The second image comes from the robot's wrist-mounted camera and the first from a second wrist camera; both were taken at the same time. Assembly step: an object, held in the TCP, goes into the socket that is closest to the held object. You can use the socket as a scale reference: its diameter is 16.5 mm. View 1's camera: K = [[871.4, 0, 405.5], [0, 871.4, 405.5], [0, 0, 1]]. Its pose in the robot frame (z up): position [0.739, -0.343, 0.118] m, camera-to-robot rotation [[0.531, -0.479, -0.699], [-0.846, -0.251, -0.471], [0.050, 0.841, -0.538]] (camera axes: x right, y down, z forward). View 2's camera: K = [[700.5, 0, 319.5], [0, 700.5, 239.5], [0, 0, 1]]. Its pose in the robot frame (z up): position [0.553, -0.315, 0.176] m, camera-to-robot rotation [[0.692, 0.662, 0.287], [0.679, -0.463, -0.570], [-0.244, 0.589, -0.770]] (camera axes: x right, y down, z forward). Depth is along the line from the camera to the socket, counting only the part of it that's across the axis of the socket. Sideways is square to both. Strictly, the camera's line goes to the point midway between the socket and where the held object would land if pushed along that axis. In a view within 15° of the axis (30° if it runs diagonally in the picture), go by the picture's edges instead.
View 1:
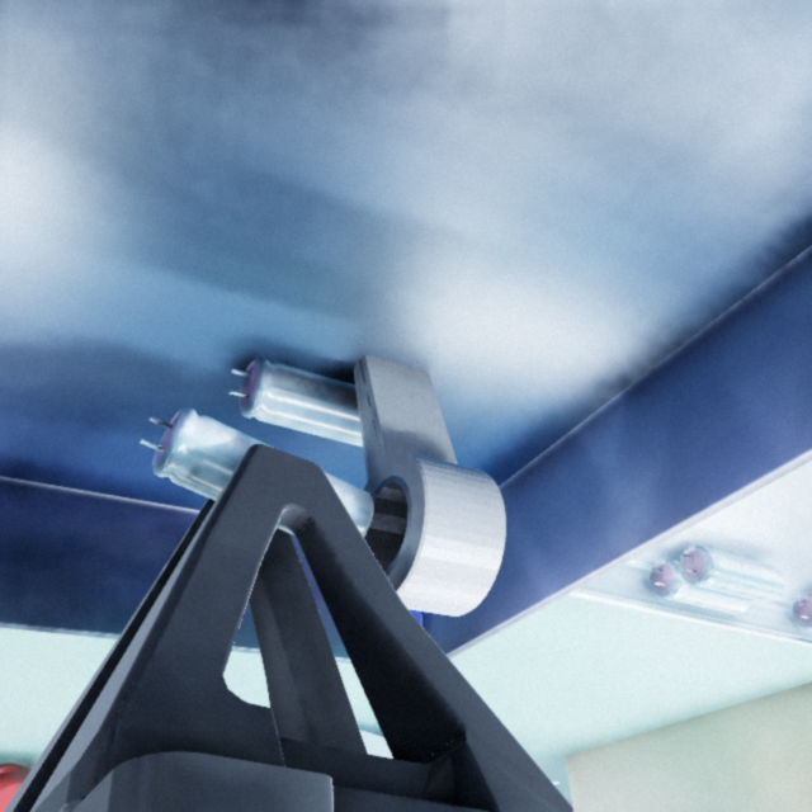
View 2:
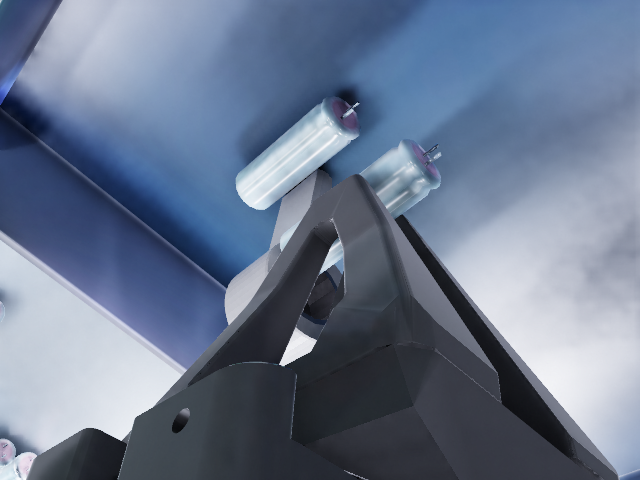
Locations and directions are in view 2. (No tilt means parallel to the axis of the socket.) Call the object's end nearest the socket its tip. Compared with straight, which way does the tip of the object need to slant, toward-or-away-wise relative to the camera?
Away from the camera
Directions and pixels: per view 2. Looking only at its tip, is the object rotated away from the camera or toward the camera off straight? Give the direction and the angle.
Toward the camera, 12°
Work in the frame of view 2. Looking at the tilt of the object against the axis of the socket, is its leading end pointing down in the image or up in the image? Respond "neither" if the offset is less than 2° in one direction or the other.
neither
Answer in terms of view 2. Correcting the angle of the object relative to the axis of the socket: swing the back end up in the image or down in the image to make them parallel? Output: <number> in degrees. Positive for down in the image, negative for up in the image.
1
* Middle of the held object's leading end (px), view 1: [357, 525]
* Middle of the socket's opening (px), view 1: [385, 526]
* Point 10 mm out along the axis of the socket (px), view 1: [338, 516]
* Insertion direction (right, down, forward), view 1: [0.86, 0.24, 0.45]
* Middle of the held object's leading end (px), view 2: [297, 257]
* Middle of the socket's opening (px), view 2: [312, 289]
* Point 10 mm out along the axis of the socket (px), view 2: [339, 271]
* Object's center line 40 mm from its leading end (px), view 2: [423, 161]
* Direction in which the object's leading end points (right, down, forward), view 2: [-0.73, 0.56, 0.39]
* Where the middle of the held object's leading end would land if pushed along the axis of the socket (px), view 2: [292, 260]
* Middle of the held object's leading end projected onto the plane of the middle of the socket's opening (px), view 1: [364, 526]
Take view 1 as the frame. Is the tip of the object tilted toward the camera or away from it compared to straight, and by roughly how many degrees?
Toward the camera, 3°
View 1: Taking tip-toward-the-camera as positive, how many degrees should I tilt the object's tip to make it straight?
-3 degrees
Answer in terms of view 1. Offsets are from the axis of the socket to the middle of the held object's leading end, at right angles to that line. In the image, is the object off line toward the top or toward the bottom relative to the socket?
Toward the bottom
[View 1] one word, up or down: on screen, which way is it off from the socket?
down
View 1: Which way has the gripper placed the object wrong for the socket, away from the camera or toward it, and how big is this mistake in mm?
Away from the camera, 8.8 mm.
